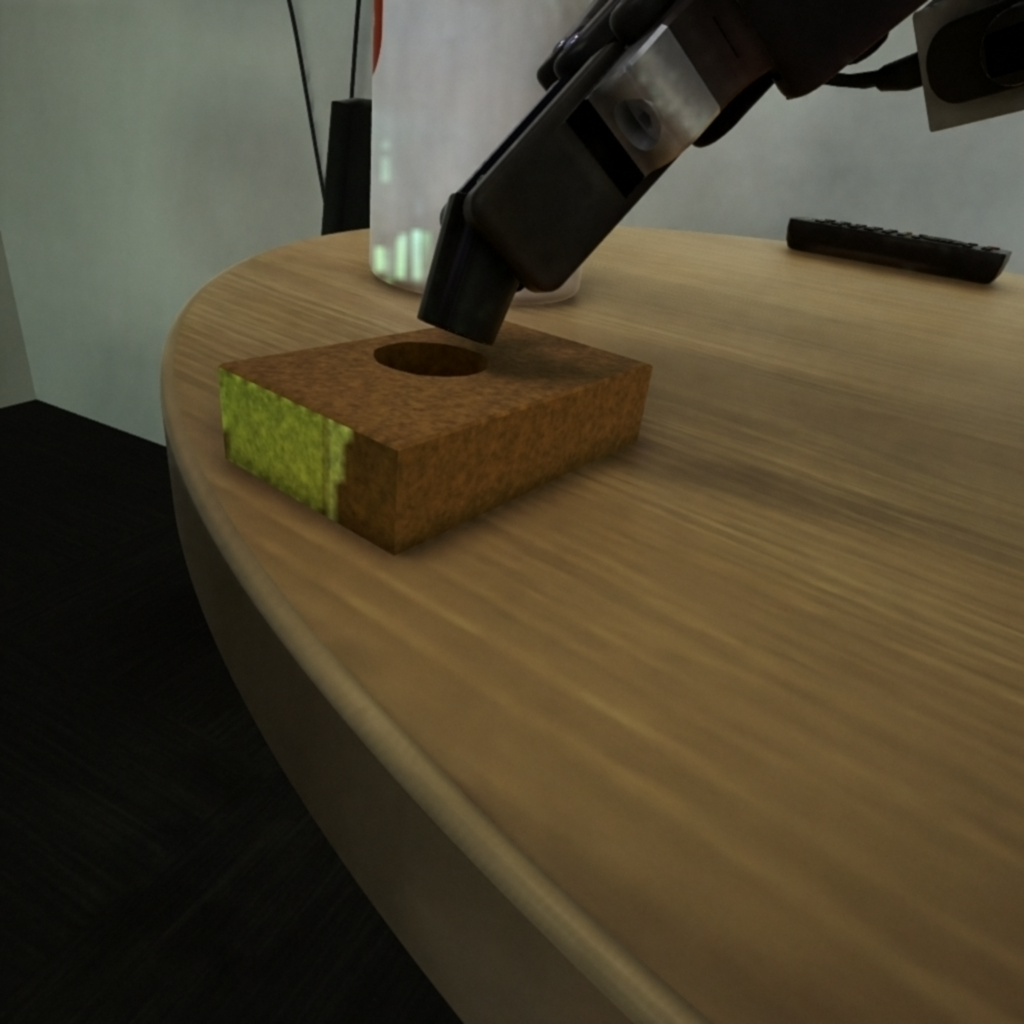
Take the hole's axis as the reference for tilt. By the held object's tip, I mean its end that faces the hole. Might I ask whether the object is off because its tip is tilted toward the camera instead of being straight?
Yes
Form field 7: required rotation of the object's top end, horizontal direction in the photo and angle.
Left, 14.9°
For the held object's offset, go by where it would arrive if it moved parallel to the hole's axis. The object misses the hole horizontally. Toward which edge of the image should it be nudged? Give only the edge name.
left
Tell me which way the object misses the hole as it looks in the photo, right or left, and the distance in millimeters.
Right, 4.1 millimeters
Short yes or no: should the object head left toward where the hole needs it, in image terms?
Yes
